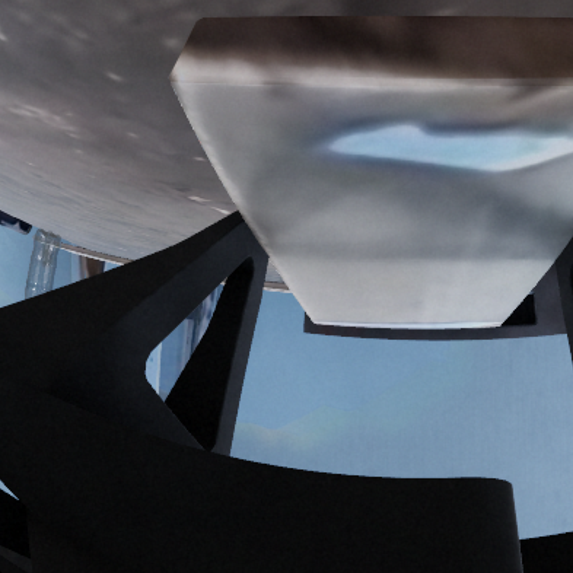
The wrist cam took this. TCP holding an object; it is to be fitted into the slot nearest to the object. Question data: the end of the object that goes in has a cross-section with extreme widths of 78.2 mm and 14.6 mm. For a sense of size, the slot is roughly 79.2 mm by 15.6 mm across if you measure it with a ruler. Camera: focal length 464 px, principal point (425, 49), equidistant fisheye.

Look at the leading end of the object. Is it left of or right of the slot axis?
Left
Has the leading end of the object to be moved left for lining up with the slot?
No
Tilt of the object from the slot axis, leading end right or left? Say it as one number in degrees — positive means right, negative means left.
-13
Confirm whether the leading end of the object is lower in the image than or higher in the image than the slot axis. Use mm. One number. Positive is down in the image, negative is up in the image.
0
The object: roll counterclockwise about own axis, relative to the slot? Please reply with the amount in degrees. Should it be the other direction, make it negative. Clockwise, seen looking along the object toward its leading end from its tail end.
1
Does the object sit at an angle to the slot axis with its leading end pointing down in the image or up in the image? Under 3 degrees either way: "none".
Down
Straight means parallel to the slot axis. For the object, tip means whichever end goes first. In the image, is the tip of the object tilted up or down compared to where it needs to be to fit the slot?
down
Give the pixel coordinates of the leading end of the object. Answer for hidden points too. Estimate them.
(406, 313)
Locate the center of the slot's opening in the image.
(445, 312)
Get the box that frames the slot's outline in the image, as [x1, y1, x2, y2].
[359, 290, 537, 327]
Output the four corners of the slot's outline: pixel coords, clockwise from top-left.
(360, 294), (535, 290), (537, 325), (359, 327)
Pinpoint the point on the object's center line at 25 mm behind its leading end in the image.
(406, 297)
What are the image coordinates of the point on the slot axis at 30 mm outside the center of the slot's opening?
(433, 312)
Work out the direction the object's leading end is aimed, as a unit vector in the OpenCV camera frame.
[-0.04, 0.72, 0.69]
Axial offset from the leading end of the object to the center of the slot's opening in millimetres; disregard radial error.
Hard to tell from nearly end-on: roughly 4 to 27 mm. A look from the side would settle it.
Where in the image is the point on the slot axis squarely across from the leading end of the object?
(440, 312)
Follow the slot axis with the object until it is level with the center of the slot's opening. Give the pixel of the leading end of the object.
(413, 313)
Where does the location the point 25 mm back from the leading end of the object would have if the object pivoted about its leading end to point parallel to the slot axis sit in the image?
(390, 312)
